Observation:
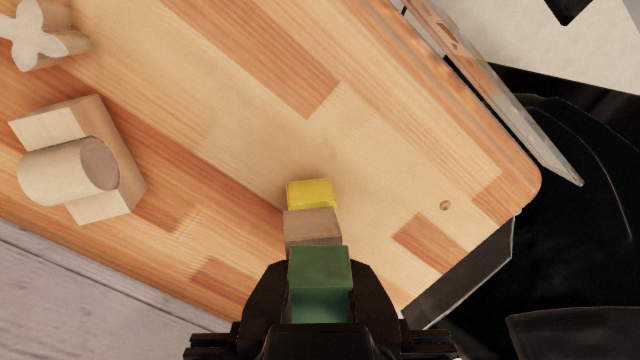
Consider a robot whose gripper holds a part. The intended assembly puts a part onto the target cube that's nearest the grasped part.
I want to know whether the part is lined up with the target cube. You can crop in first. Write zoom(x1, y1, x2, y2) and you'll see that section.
zoom(270, 210, 390, 330)
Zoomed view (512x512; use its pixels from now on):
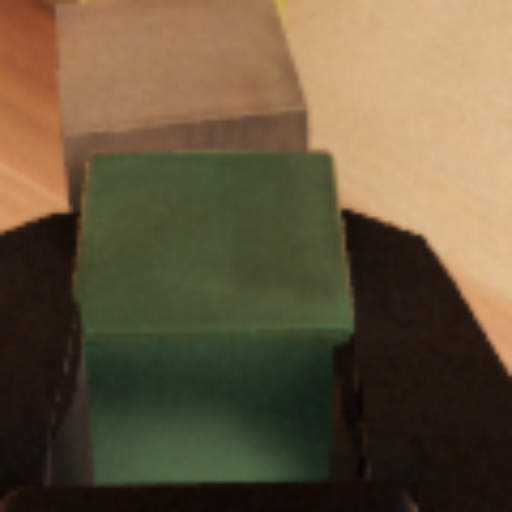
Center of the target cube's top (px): [192, 217]
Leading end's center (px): [211, 240]
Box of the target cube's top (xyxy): [60, 108, 312, 320]
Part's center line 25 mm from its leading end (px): [212, 407]
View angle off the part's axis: 43.0 degrees
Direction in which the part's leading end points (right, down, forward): [0.00, -0.47, 0.88]
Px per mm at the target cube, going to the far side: 6.3
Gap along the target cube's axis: 4.0 mm
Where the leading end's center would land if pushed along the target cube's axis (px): [207, 218]
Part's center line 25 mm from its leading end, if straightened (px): [241, 401]
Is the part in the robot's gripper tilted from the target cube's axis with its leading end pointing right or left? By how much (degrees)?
Right, 7.2 degrees
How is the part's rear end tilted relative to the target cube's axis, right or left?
Left
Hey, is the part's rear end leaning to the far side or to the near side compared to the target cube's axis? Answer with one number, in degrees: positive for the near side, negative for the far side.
-0.7
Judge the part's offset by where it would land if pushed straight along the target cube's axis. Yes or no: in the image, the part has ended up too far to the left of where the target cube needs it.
No
